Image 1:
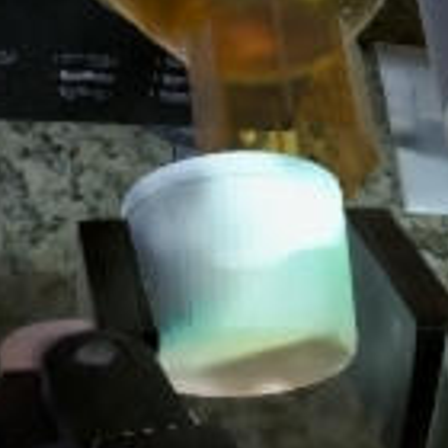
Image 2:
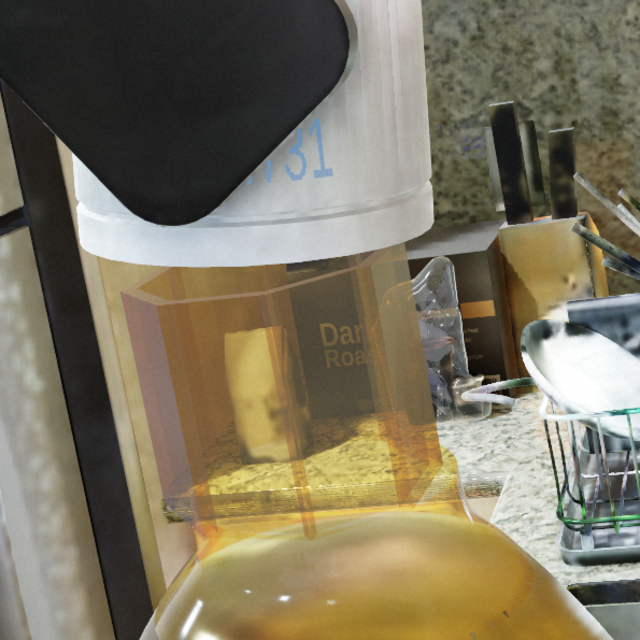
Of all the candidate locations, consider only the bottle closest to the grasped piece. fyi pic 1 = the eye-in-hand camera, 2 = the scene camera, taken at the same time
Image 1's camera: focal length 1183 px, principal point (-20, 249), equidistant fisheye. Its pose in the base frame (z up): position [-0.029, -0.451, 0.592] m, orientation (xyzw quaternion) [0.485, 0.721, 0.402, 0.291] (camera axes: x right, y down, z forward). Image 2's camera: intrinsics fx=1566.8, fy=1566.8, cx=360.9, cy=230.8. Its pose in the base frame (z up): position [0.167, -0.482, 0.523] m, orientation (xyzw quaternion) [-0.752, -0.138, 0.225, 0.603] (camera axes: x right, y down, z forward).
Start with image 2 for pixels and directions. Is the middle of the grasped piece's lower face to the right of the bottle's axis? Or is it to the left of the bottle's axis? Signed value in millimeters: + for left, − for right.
-0.2
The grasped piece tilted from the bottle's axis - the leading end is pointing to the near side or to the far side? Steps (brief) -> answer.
If it were straight, the grasped piece would be seen about 81° from end-on
It's seen about 79° from end-on
Its rear end leans 81 - 79 = 2° to the near side, so its leading end points to the far side
So: far side
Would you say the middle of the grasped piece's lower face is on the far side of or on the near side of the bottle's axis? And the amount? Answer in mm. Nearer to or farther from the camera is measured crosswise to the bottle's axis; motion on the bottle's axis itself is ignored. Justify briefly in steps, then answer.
Image 2: leading end at (257, 229), bottle at (262, 263)
Image 1: leading end at (231, 202), bottle at (289, 168)
Let g be the gap along the axis, d the offset away from image 2's camera, and s the offset to the right in image 2
s ≈ 0.2 mm
In image 2 it looks 3.0 mm out along the axis: 0.98 g + 0.18 d = 3.0
In image 1 it looks -9.0 mm across the axis (right is positive): 1.0 d - 0.06 s = -9.0
Solving: g = 4.7 mm, d = -9.0 mm
So: near side, 9.0 mm
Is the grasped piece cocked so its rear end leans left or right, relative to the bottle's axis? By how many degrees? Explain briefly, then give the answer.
Leading end at (257, 229)
10 mm back along its center line: (249, 116)
If it were straight, that would be at (236, 117)
The difference has a component of 12.7 px right
At about 11.6 px/mm, that's 12.7 / 11.6 = 1.1 mm
Its rear end leans asin(1.1 / 10) = 6° that way, so its leading end points left
So: right, 6°
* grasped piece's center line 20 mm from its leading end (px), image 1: (238, 334)
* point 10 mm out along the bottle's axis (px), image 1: (297, 227)
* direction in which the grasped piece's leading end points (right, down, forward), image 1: [0.03, -0.91, 0.41]
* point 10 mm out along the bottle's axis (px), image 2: (242, 159)
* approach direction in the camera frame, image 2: [0.17, 0.97, 0.17]
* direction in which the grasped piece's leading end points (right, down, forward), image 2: [0.06, 0.98, 0.19]
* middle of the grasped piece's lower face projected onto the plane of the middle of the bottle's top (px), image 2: (267, 281)
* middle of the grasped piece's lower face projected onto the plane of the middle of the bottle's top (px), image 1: (228, 175)
